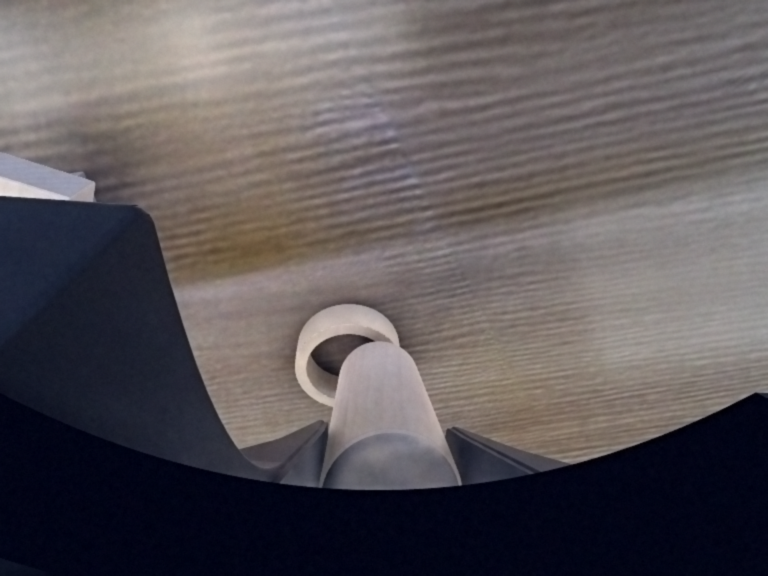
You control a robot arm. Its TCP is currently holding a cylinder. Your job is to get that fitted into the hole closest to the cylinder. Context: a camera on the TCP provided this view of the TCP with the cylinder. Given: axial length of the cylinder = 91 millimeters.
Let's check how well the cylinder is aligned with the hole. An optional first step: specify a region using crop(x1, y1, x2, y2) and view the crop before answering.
crop(190, 196, 570, 576)
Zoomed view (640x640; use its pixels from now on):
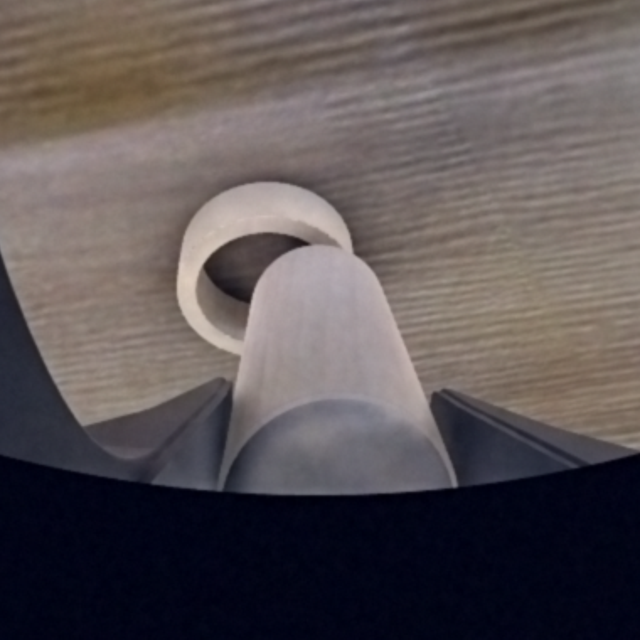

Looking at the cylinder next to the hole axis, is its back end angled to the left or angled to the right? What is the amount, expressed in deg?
1° left

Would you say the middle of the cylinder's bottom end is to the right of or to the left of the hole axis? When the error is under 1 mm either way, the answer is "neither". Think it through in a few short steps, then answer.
Leading end at (318,311), hole at (267,290)
Gap along the axis ≈ 8.5 mm
Pushed straight in, it lands at (316,287)
Its miss has a component of 49.8 px to the right
Scale that way ≈ 4.3 px/mm
Offset = 49.8 / 4.3 = 11.6 mm
=> right

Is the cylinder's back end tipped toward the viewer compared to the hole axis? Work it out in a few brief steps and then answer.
Leading end at (318,311)
50 mm back along its center line: (325,391)
If it were straight, that would be at (331,494)
The difference has a component of 83.6 px toward the viewer
At about 4.12 px/mm, that's 83.6 / 4.12 = 20.3 mm
Its back end leans asin(20.3 / 50) = 24° that way, so its leading end points away from the viewer
=> yes

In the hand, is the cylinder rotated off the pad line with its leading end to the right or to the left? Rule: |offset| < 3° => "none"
none

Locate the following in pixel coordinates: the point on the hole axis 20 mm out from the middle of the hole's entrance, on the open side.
(266,349)

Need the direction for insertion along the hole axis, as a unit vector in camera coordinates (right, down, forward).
[-0.05, -0.49, 0.87]

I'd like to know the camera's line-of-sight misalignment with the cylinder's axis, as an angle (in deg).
16

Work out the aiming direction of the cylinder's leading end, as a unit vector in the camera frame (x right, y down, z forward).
[-0.03, -0.10, 0.99]
